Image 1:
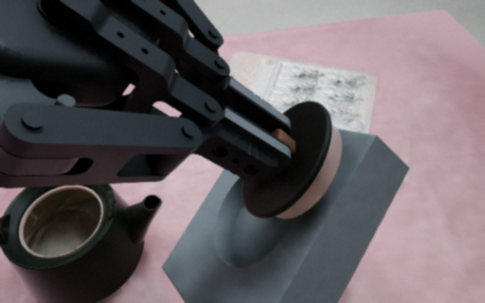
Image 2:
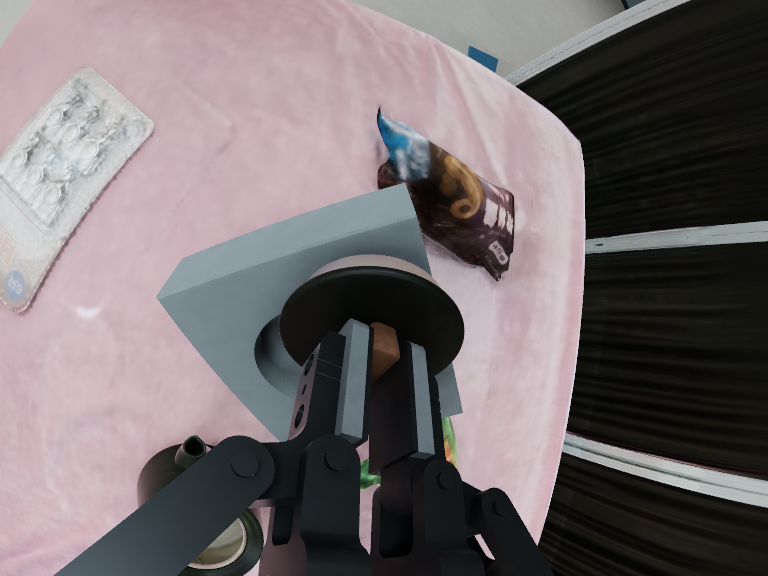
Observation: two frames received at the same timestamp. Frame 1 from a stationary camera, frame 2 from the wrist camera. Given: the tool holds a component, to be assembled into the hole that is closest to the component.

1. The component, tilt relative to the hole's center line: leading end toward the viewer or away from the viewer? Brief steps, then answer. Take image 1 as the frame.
Leading end at (302, 169)
10 mm back along its center line: (286, 160)
If it were straight, that would be at (288, 158)
The difference has a component of 1.2 px away from the viewer
At about 1.23 px/mm, that's 1.2 / 1.23 = 1.0 mm
Its tail end leans asin(1.0 / 10) = 6° that way, so its leading end points toward the viewer
Answer: toward
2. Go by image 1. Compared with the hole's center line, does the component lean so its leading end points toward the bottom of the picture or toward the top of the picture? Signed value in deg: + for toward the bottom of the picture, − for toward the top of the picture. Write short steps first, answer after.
Leading end at (302, 169)
10 mm back along its center line: (286, 160)
If it were straight, that would be at (288, 158)
The difference has a component of 2.0 px toward the bottom of the picture
At about 2.13 px/mm, that's 2.0 / 2.13 = 0.9 mm
Its tail end leans asin(0.9 / 10) = 5° that way, so its leading end points toward the top of the picture
Answer: -5
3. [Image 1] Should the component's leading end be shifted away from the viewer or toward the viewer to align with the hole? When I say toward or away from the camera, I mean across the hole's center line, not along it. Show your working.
Image 1: leading end at (302, 169), hole at (254, 208)
Image 2: leading end at (372, 312), hole at (329, 363)
Let g be the gap along the axis, d the offset away from image 1's camera, and s the offset downward in image 1
s ≈ -30.1 mm
In image 1 it looks -9.5 mm out along the axis: 0.82 g + 0.57 d + 0.05 s = -9.5
In image 2 it looks 13.7 mm across the axis (right is positive): -0.95 d + 0.31 s = 13.7
Solving: g = 7.1 mm, d = -24.2 mm
Answer: away
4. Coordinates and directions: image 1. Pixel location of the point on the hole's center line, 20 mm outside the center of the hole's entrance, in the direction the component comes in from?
(227, 190)
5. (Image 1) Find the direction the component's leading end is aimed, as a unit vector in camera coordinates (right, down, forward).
[0.80, 0.46, 0.39]
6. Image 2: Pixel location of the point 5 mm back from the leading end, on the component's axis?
(371, 322)
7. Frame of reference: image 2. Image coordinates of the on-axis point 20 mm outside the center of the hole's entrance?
(327, 401)
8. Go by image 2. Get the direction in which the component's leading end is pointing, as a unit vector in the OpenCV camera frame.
[0.02, -0.68, 0.74]
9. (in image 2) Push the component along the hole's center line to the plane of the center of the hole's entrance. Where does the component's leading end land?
(371, 299)
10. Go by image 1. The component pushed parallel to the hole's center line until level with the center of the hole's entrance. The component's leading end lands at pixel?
(311, 176)
